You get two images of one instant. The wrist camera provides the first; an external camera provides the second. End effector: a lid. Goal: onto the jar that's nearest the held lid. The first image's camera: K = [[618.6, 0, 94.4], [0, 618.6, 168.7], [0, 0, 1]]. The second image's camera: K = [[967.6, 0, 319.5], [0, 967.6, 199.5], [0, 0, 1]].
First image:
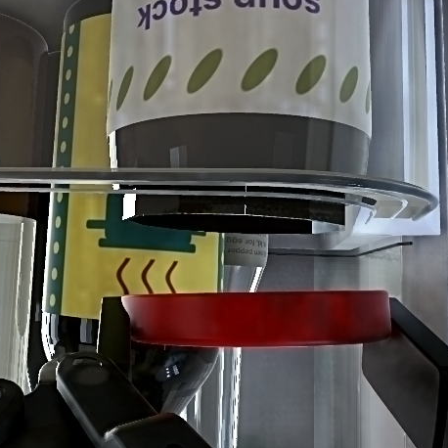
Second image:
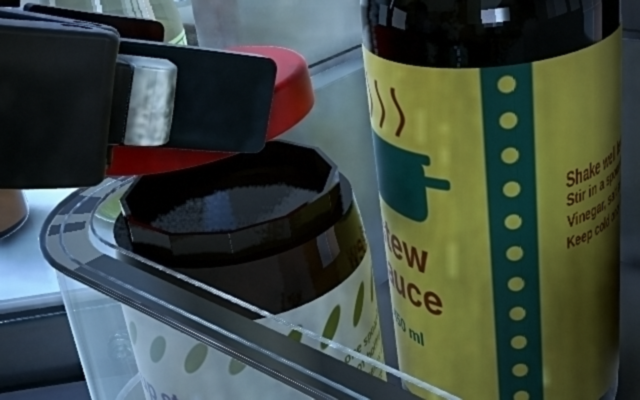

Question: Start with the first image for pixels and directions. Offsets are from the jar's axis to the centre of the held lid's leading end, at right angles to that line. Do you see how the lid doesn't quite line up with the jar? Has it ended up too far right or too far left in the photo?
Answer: It's ended up too far right.

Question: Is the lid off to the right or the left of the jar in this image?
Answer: The right

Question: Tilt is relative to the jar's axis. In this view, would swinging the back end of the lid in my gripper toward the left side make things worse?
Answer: No

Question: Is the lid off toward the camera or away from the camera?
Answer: toward the camera

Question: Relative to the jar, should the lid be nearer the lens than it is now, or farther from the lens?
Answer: Farther

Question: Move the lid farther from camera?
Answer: Yes
